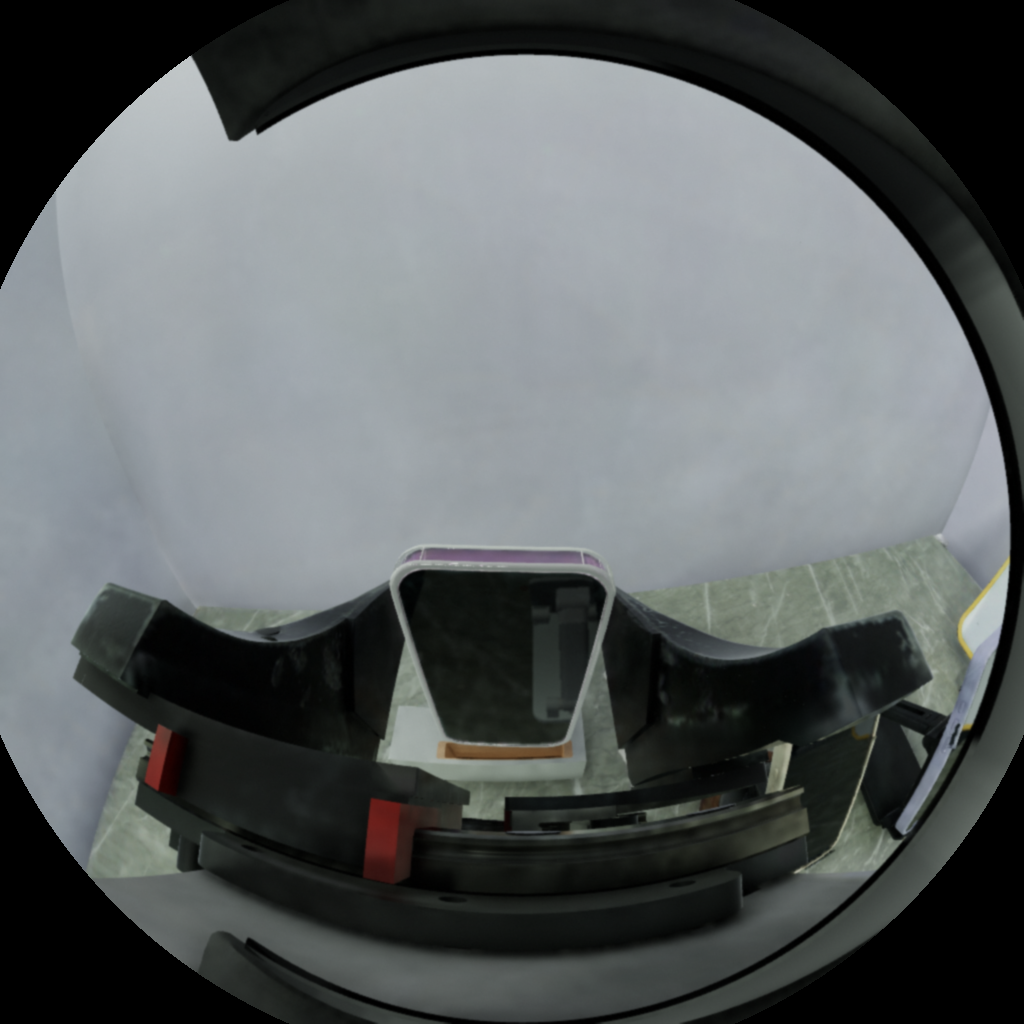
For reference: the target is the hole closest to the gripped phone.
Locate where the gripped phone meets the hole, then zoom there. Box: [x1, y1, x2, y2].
[350, 540, 640, 830]
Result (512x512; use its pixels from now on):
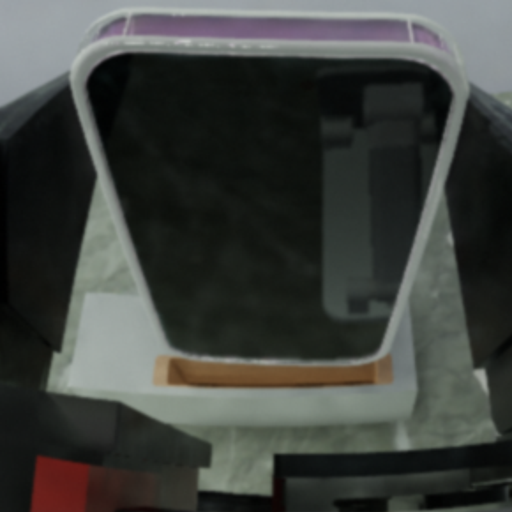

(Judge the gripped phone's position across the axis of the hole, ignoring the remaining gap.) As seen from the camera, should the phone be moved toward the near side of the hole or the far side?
near

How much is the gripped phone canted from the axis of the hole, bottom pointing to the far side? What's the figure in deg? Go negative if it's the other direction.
+1

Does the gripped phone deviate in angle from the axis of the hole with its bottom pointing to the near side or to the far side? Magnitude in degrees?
Far side, 1°

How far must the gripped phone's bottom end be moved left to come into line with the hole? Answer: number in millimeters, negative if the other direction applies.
+3.3

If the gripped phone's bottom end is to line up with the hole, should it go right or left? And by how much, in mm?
Left, 3.3 mm

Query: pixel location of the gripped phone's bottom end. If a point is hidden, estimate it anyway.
(274, 352)

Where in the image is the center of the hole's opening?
(271, 372)

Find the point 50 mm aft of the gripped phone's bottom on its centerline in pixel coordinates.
(273, 291)

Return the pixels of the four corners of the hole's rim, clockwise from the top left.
(169, 357), (376, 354), (378, 382), (166, 384)

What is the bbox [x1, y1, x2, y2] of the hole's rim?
[166, 354, 378, 384]

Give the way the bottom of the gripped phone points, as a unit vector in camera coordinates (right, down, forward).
[-0.01, 0.82, 0.57]

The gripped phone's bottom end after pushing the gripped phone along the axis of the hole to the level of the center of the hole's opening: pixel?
(278, 367)

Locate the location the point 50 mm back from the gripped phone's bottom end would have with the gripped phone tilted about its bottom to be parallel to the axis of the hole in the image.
(257, 291)

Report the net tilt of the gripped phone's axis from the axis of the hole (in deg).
5°
